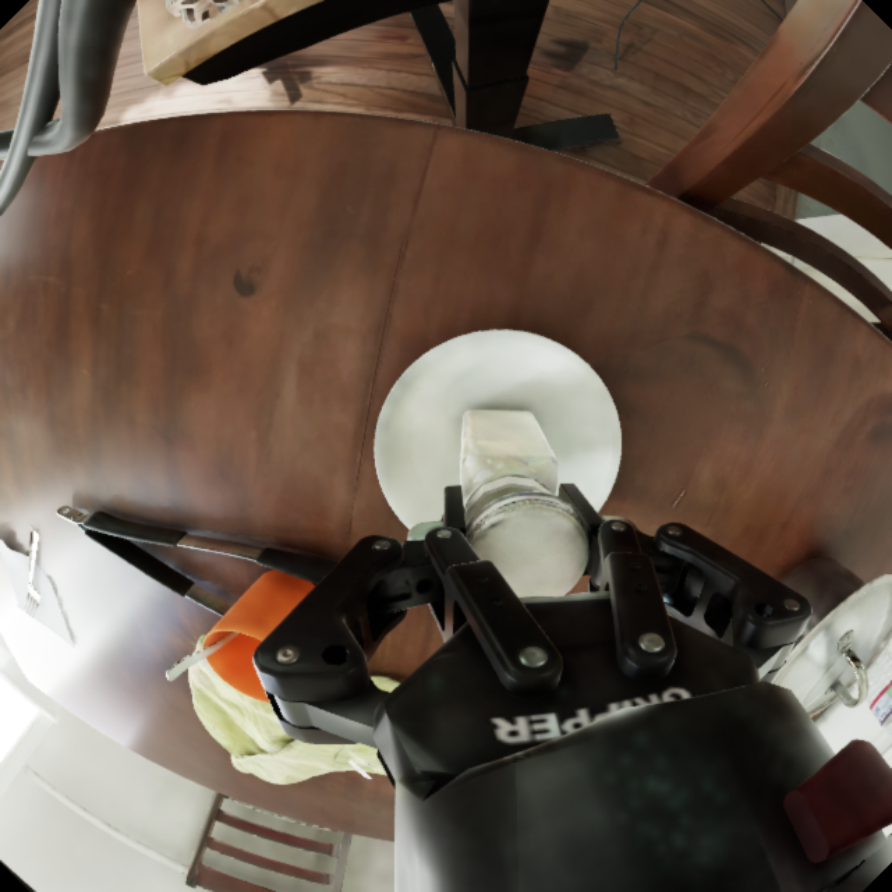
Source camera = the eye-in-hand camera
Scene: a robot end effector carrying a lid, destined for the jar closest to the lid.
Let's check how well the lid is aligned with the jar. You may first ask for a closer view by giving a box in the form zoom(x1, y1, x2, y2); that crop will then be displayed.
zoom(450, 430, 660, 640)
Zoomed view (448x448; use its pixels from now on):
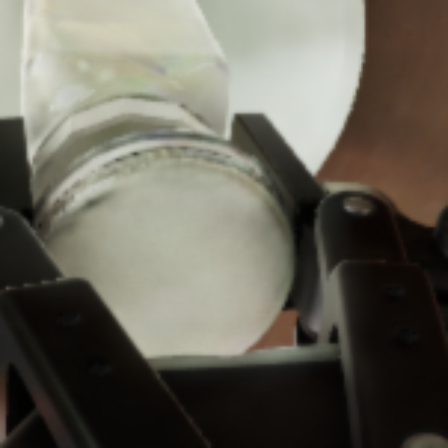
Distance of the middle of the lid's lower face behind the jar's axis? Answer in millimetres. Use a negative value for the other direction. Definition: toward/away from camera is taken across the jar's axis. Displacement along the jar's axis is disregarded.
-2.1
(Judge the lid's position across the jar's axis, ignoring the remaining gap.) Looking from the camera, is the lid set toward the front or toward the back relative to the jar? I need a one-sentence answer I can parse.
It is set toward the front.
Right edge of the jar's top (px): [235, 187]
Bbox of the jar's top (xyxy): [27, 113, 234, 293]
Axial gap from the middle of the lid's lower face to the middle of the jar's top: 17.4 mm
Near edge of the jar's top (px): [114, 115]
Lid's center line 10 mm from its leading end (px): [166, 284]
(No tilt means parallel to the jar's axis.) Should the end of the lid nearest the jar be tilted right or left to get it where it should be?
right
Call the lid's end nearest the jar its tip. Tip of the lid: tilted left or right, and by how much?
Left by 3°
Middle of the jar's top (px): [132, 208]
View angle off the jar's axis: 32°
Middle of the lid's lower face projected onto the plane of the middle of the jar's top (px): [145, 196]
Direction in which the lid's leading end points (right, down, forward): [0.00, -0.32, 0.95]
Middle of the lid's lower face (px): [156, 250]
